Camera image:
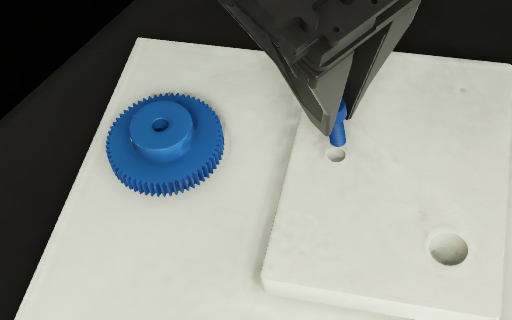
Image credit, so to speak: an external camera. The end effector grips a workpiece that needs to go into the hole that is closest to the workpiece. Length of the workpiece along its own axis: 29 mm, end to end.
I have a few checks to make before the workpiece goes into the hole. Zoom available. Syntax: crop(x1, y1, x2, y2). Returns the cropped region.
crop(280, 90, 380, 190)
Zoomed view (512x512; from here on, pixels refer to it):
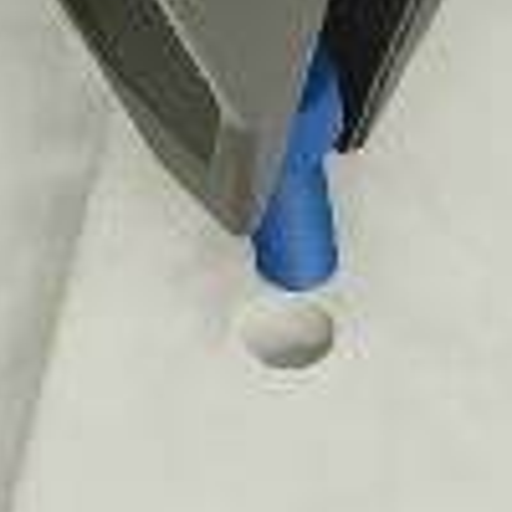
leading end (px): (297,261)
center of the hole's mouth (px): (288,331)
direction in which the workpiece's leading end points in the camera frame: [0.19, 0.59, 0.79]
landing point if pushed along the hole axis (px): (297,299)
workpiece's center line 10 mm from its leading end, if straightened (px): (297,197)
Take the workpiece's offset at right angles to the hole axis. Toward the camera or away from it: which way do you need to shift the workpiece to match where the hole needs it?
Toward
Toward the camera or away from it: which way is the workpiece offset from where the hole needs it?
Away
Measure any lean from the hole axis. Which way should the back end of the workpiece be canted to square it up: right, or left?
It should be canted right.
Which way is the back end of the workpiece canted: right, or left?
It's canted left.
